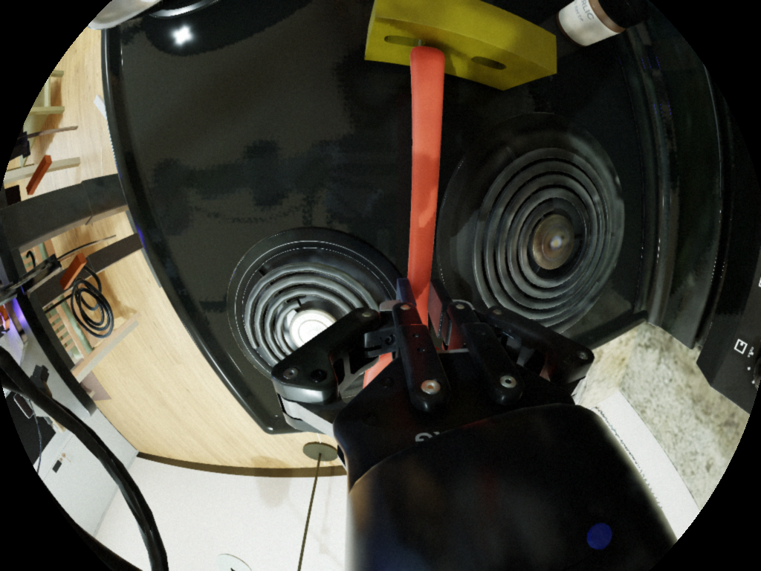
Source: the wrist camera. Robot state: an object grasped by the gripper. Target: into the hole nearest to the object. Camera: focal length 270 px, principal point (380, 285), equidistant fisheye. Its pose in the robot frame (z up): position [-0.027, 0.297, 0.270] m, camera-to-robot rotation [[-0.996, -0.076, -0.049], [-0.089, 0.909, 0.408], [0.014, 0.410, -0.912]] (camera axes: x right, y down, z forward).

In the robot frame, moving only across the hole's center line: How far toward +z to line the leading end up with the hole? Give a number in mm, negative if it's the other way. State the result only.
-2.1

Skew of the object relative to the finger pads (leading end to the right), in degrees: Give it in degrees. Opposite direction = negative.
0

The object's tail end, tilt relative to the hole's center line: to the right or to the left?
right

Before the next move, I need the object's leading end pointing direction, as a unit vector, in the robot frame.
[0.07, -1.00, -0.01]

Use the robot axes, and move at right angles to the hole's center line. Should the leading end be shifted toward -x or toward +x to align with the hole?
+x

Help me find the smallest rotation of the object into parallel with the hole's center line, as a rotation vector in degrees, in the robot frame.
[0, 0, -4]

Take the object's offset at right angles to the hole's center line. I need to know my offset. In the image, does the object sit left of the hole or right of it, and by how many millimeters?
Right of it, 13.4 mm

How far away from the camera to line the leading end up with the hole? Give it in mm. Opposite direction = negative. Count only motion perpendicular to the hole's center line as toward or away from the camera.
0.9

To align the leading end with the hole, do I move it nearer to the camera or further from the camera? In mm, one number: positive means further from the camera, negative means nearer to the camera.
0.9

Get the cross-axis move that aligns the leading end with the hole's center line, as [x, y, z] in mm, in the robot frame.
[13.3, 0.0, -2.1]

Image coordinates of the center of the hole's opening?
(404, 41)

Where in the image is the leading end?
(427, 48)

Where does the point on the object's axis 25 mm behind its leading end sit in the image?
(427, 84)

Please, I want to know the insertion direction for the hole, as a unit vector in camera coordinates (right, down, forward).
[0.09, -0.91, -0.41]

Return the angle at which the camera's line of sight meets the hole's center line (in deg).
62

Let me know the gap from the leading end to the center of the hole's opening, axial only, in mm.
3.8

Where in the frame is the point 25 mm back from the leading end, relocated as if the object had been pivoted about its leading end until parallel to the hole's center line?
(424, 84)

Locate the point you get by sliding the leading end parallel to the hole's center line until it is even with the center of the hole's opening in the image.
(427, 42)

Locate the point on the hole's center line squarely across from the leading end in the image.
(404, 46)
